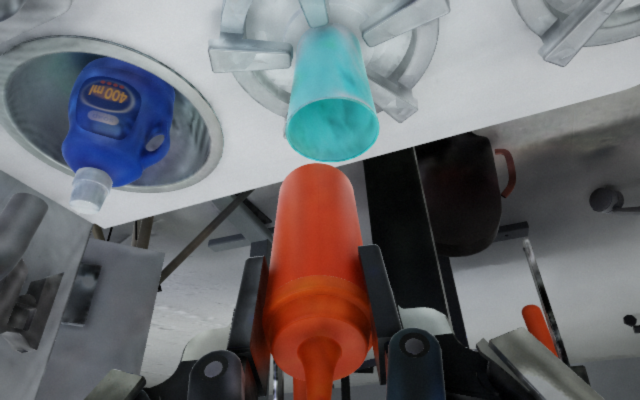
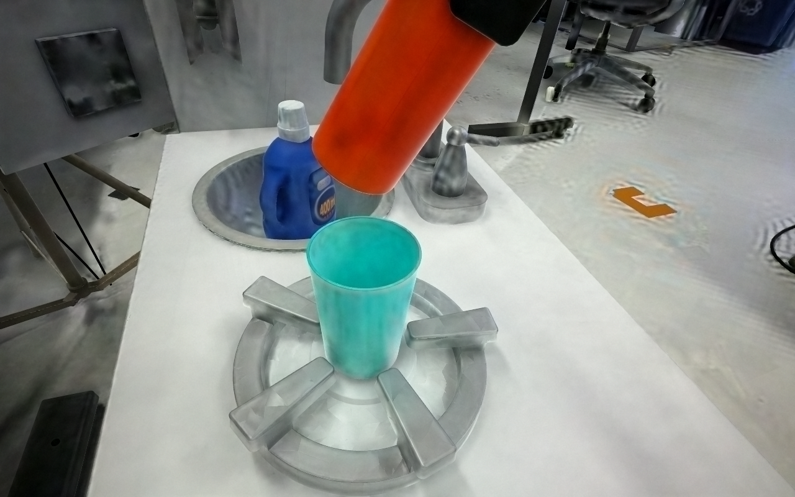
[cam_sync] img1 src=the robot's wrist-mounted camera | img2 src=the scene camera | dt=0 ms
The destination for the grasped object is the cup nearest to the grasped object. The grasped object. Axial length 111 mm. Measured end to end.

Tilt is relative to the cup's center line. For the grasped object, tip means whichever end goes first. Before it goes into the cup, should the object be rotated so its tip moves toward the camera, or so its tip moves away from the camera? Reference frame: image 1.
It should be rotated so its tip moves toward the camera.
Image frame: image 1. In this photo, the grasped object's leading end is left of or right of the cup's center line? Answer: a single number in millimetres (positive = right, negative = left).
-9
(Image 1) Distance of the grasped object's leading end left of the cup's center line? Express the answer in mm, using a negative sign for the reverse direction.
+9
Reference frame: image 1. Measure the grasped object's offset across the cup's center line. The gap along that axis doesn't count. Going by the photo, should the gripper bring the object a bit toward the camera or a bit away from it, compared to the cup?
A bit toward the camera, 6 mm.
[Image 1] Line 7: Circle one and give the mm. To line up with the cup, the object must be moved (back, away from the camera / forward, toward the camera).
Forward, toward the camera, 6 mm
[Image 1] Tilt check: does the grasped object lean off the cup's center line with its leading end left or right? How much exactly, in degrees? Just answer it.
left, 0.9°
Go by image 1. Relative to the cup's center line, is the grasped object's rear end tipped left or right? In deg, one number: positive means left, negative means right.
-0.9
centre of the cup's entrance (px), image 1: (332, 132)
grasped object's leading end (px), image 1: (316, 195)
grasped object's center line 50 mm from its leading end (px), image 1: (318, 260)
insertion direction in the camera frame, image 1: [-0.02, -0.83, 0.56]
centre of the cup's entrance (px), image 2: (364, 249)
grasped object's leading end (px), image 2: (353, 163)
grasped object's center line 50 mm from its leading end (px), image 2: (424, 44)
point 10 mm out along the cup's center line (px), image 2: (365, 230)
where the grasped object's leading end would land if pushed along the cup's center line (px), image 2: (353, 234)
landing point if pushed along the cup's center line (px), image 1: (315, 141)
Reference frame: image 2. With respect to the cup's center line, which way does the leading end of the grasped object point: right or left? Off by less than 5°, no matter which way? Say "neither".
left
